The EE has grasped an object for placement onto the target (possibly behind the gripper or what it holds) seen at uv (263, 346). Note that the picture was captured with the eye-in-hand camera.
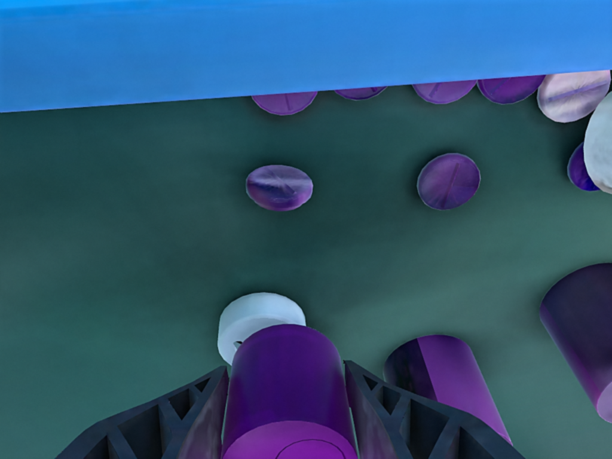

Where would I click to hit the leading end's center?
(286, 367)
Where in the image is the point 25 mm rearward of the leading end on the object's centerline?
(289, 450)
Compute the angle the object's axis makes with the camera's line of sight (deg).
41°
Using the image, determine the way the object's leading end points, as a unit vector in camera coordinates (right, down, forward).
[-0.05, -0.43, 0.90]
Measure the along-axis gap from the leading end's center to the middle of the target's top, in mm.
5 mm
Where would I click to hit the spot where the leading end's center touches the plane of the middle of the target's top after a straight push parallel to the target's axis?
(285, 351)
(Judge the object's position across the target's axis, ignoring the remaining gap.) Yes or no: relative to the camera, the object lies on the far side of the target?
Yes
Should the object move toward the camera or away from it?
toward
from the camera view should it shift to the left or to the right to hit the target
to the left
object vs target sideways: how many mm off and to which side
6 mm, right
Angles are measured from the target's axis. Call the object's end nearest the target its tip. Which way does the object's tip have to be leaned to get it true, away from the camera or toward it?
Toward
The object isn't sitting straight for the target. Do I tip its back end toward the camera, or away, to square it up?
Away
